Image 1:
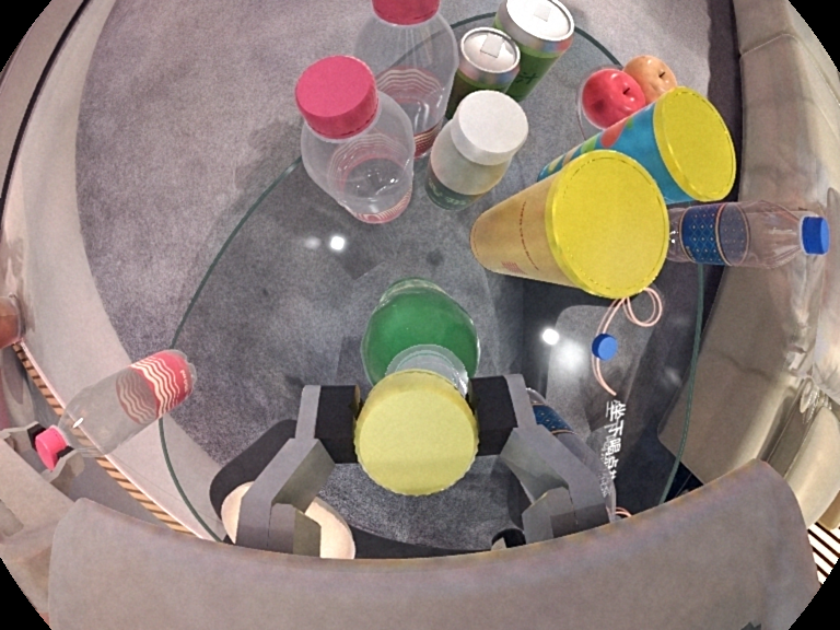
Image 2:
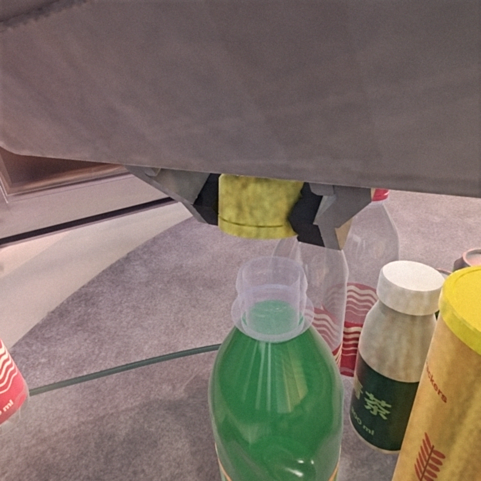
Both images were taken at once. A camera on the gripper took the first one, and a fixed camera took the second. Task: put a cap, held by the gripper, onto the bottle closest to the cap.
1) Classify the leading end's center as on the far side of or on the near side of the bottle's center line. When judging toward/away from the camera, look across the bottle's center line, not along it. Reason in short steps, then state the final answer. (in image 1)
Image 1: leading end at (415, 421), bottle at (429, 404)
Image 2: leading end at (260, 225), bottle at (270, 272)
Let g be the gap along the axis, d the offset away from image 1's camera, and s the offset to the right in image 1
s ≈ -4.9 mm
In image 1 it looks 4.2 mm out along the axis: 0.43 g + 0.9 d + 0.05 s = 4.2
In image 2 it looks 17.1 mm out along the axis: 0.84 g - 0.5 d - 0.23 s = 17.1
Solving: g = 17.1 mm, d = -3.2 mm
=> near side
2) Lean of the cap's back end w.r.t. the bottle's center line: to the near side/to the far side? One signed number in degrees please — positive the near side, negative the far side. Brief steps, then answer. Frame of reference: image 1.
If it were straight, the cap would be seen about 28° from end-on
It's seen about 18° from end-on
Its back end leans 28 - 18 = 10° to the near side, so its leading end points to the far side
=> 10
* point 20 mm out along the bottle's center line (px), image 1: (434, 433)
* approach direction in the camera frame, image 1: [-0.04, -0.17, 0.98]
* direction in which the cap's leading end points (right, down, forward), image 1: [-0.03, 0.00, 1.00]
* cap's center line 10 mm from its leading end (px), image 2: (261, 198)
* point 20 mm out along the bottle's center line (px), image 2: (269, 224)
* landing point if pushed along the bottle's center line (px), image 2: (262, 265)
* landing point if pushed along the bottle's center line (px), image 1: (413, 397)
